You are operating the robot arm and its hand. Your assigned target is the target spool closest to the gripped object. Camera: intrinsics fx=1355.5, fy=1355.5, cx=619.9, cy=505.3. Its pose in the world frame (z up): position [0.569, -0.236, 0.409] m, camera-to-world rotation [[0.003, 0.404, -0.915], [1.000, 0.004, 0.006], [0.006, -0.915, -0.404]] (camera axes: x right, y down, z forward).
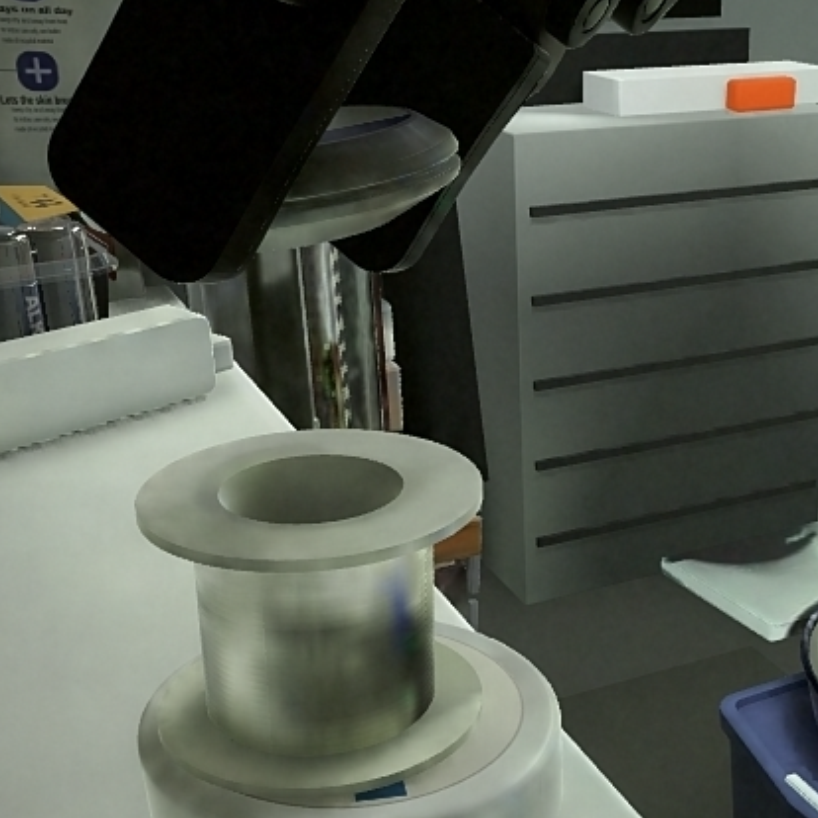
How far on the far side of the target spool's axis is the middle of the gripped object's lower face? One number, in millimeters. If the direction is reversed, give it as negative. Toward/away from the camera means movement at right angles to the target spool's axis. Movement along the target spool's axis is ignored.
0

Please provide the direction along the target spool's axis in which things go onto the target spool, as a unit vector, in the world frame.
[0.00, 0.00, -1.00]

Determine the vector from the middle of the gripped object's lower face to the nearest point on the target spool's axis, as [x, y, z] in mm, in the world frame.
[-0.1, 0.2, 0.0]

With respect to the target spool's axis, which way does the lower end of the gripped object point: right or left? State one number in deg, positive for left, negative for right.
-6

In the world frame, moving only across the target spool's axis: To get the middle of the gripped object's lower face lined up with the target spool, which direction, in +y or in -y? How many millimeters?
0 mm

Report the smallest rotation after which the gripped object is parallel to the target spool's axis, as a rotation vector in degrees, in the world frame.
[-6, 0, 0]

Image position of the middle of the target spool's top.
[311, 486]

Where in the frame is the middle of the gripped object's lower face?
[284, 226]

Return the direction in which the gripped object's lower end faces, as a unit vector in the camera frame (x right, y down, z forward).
[0.09, 0.91, 0.41]

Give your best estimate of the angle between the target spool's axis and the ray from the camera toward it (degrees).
68 degrees

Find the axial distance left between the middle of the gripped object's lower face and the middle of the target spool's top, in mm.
34 mm

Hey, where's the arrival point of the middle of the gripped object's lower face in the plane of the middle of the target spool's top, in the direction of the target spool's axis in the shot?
[309, 486]

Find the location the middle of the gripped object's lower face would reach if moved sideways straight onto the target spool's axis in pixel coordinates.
[286, 226]

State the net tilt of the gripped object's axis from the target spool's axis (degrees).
6 degrees
